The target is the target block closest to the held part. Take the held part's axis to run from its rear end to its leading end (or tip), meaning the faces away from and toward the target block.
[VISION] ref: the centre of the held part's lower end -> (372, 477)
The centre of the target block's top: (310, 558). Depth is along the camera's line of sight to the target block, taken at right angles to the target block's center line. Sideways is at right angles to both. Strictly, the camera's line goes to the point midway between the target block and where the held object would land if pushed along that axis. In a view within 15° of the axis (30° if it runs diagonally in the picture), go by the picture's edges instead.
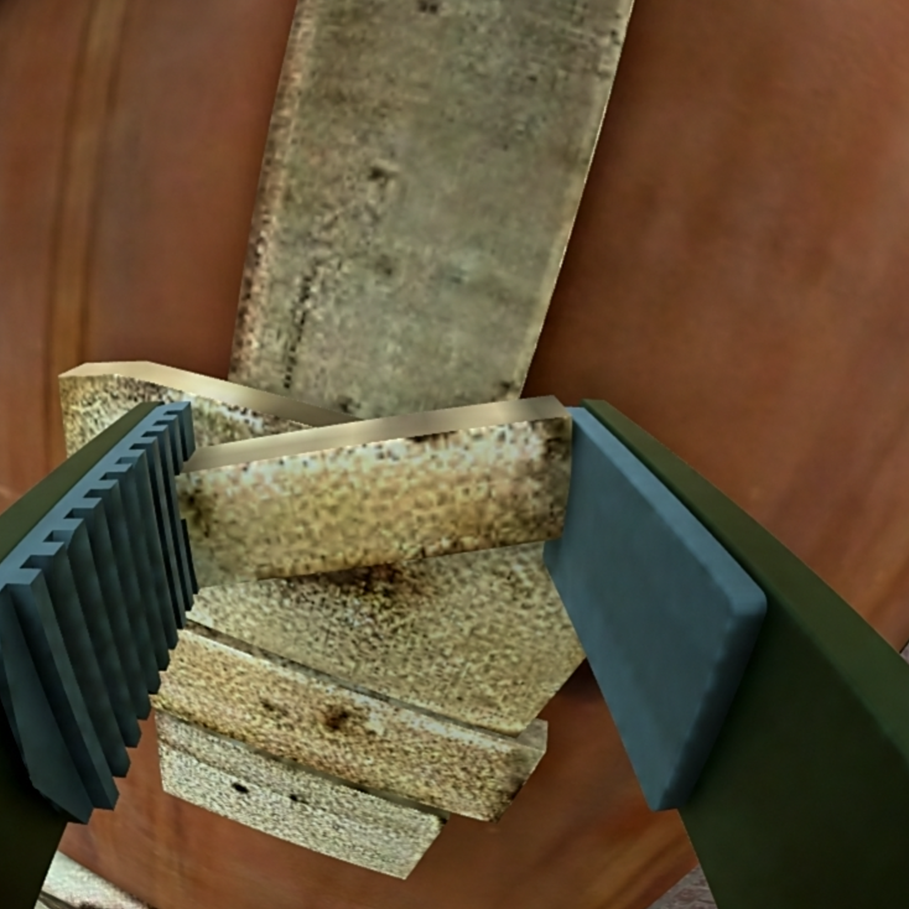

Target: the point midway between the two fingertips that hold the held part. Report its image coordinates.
(372, 485)
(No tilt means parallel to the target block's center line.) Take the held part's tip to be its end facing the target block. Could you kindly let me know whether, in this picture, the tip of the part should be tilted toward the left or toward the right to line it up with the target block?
The tip should be tilted toward the right.
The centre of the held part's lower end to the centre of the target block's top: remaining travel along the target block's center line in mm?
10.4 mm
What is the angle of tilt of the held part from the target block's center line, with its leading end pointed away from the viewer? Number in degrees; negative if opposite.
8
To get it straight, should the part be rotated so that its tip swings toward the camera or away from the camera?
Toward the camera
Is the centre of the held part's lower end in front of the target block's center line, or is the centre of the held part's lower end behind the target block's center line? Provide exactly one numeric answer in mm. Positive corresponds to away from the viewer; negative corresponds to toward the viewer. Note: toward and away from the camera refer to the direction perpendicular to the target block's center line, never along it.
-24.8
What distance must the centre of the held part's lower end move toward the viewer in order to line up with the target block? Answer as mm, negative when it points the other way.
-24.8
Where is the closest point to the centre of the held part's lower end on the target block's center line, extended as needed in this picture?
(288, 592)
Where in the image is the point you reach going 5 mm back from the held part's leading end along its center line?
(372, 493)
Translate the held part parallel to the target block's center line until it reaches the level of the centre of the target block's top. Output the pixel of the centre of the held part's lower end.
(390, 449)
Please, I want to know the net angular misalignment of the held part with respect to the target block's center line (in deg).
15°
